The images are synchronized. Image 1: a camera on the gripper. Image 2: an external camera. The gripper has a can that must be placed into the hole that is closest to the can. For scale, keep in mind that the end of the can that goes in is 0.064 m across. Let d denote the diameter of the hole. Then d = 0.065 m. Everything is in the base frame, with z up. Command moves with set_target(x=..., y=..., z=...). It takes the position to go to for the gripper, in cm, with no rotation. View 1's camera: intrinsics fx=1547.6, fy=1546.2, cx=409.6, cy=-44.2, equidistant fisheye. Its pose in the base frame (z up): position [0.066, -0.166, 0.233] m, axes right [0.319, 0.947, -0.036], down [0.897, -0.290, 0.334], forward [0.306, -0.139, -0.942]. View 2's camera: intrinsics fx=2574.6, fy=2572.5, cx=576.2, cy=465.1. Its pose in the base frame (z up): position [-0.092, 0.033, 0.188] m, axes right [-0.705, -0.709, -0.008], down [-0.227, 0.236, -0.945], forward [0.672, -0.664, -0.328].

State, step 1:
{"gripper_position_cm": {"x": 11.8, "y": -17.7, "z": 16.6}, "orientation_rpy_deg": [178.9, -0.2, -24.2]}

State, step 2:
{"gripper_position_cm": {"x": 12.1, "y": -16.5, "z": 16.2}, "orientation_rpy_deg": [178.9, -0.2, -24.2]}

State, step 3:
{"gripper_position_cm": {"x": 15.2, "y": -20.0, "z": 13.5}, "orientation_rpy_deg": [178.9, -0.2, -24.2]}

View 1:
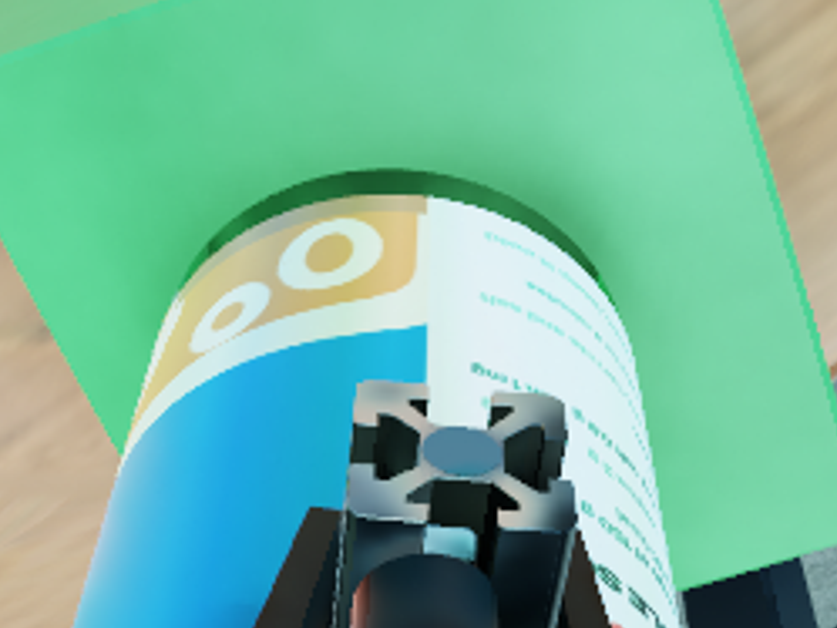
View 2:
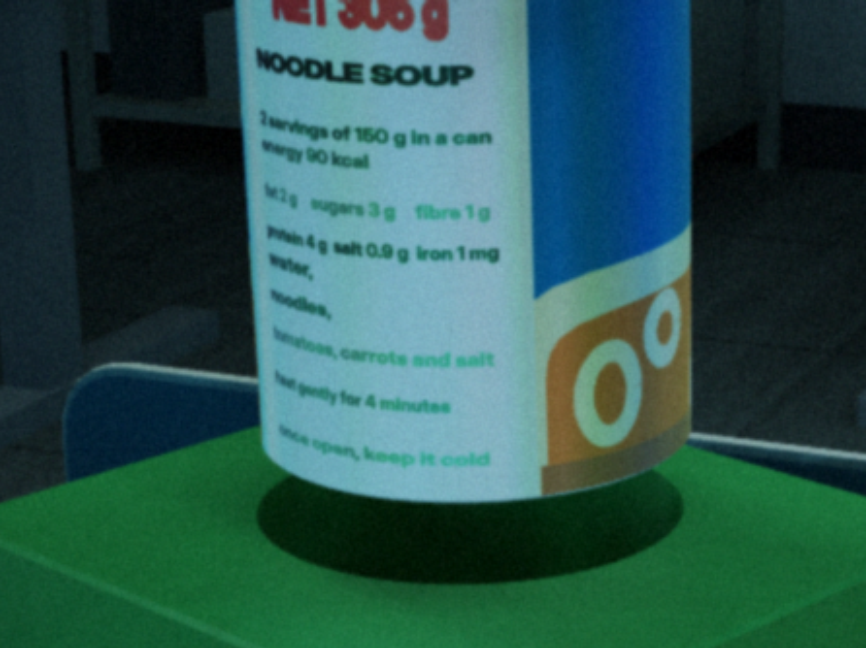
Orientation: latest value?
[178.9, -0.2, -24.2]

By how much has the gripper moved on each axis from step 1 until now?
{"x": 3.4, "y": -2.3, "z": -3.1}

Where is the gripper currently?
{"x": 15.2, "y": -20.0, "z": 13.5}
